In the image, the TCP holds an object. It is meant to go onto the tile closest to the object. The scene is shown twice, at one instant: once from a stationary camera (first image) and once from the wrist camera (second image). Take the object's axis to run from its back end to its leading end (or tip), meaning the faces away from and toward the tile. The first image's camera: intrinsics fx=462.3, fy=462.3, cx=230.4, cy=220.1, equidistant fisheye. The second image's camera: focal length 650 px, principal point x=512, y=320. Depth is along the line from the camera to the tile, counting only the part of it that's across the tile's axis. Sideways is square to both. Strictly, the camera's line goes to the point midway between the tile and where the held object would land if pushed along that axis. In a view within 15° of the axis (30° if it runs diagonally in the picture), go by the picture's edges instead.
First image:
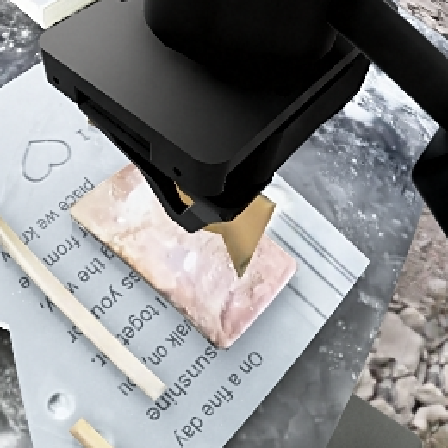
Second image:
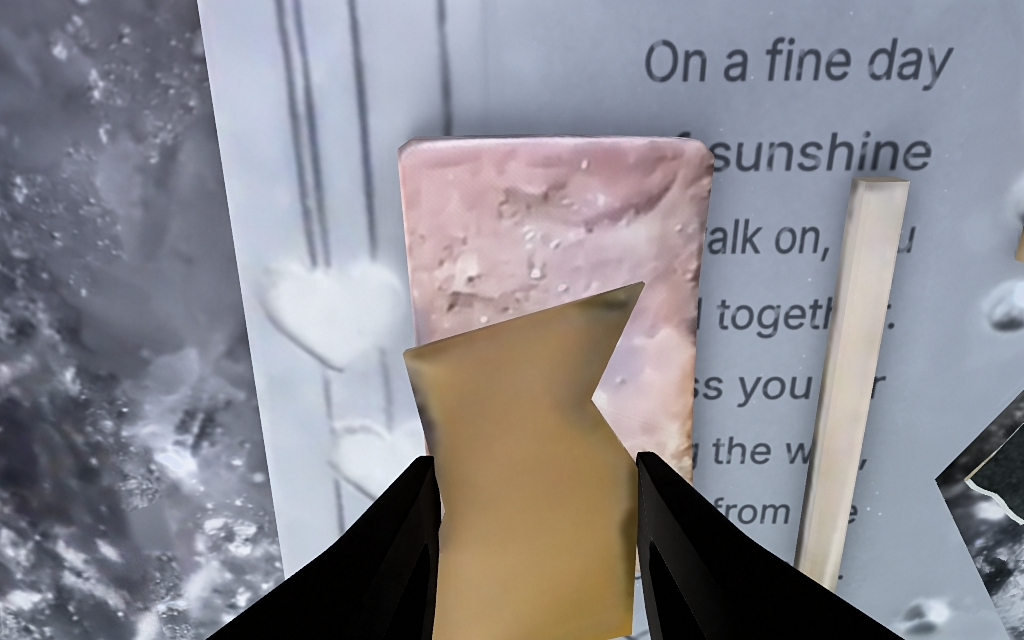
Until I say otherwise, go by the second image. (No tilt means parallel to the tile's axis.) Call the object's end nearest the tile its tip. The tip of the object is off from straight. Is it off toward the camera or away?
away
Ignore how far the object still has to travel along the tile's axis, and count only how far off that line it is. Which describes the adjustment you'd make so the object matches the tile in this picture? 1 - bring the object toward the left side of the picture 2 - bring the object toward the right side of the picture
2
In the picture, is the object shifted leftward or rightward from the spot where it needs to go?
It's shifted leftward.
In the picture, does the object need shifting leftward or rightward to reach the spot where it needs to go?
It needs shifting rightward.
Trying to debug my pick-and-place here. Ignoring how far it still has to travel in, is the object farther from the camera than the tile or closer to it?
Closer
